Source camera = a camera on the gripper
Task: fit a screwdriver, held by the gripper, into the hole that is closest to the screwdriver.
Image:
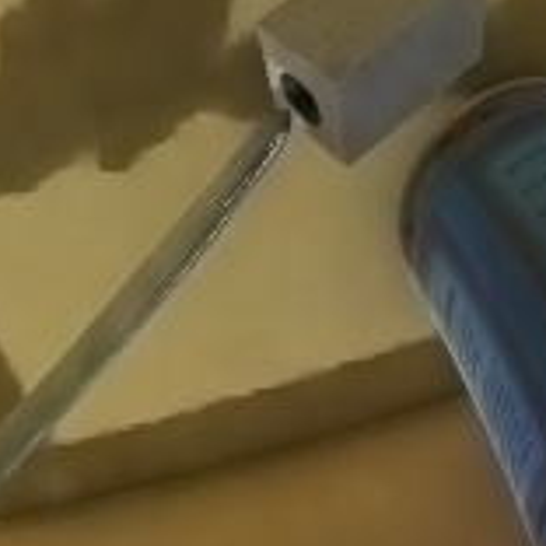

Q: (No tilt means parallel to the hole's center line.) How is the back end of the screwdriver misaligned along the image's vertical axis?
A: Tilted down
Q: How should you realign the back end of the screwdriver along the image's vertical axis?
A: Tilt it up
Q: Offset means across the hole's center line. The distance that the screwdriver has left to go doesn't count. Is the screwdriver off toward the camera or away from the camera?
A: away from the camera
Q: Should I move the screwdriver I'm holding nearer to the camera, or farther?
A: I should move it nearer.
